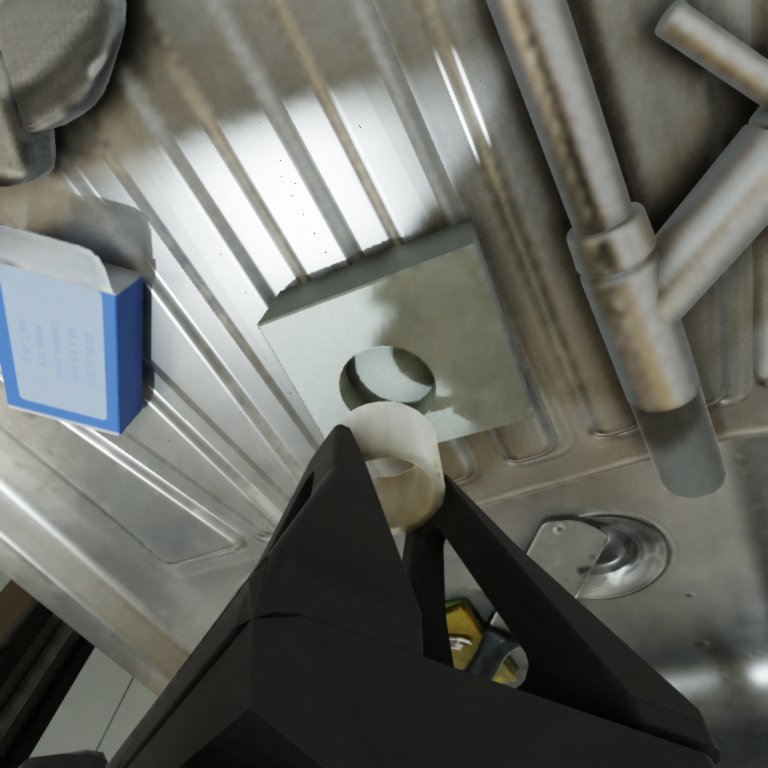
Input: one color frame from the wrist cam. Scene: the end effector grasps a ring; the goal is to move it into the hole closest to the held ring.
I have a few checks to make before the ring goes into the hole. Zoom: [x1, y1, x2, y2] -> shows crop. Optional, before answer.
[220, 310, 460, 550]
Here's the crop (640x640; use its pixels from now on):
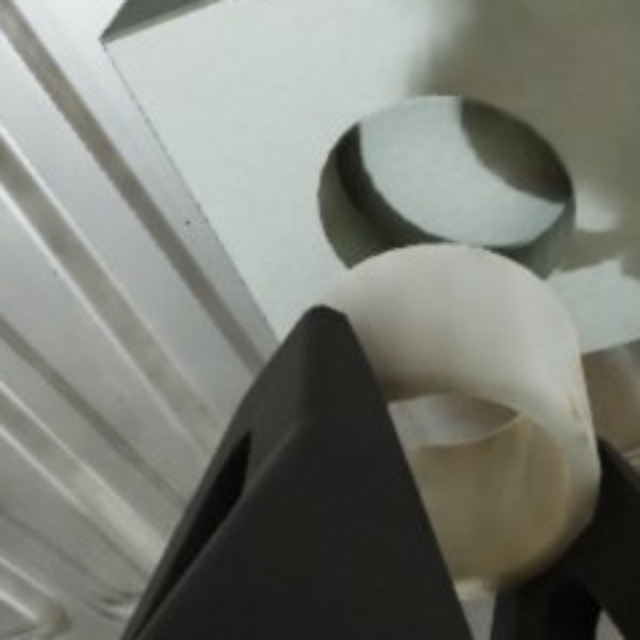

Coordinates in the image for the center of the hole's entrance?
(445, 210)

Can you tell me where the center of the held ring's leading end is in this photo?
(436, 356)

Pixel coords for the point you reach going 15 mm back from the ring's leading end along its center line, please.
(441, 456)

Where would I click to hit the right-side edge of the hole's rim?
(574, 232)

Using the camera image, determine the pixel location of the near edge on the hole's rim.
(465, 97)

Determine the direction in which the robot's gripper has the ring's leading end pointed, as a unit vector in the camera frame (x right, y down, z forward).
[-0.03, -0.54, 0.84]

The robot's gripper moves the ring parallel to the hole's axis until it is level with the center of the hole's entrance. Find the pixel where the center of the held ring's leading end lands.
(460, 211)

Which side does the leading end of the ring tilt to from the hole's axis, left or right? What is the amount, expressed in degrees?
8° left

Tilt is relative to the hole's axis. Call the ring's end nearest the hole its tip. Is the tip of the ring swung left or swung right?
It's swung left.
